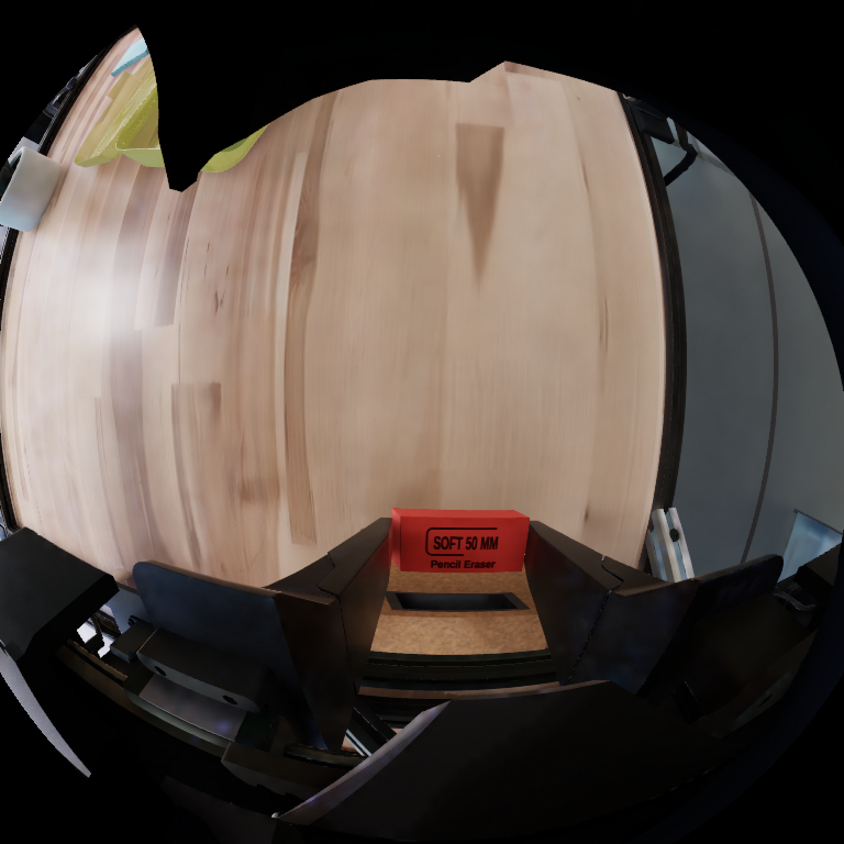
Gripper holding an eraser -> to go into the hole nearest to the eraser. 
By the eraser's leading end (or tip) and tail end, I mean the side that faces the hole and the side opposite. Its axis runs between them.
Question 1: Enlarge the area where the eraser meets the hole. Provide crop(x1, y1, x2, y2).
crop(340, 480, 600, 740)
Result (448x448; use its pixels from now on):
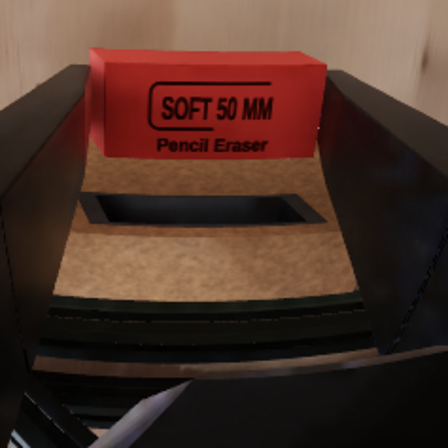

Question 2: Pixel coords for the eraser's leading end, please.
(200, 151)

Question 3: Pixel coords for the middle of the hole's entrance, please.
(199, 211)

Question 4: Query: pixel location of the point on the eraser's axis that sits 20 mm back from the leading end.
(207, 58)

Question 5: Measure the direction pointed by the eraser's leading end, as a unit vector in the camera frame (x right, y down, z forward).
[-0.03, 0.99, 0.13]

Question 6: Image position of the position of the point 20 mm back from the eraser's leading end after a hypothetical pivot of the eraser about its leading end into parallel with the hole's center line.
(207, 57)

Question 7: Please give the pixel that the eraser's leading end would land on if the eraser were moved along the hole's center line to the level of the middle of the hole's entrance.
(193, 233)

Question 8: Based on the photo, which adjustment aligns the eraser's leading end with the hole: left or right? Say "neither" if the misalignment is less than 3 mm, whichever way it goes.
neither

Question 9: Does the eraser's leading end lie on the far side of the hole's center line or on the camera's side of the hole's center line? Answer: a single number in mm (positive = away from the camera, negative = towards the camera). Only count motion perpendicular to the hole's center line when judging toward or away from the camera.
-9

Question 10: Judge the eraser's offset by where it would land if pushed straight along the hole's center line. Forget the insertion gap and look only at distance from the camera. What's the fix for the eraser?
Move it away from the camera.
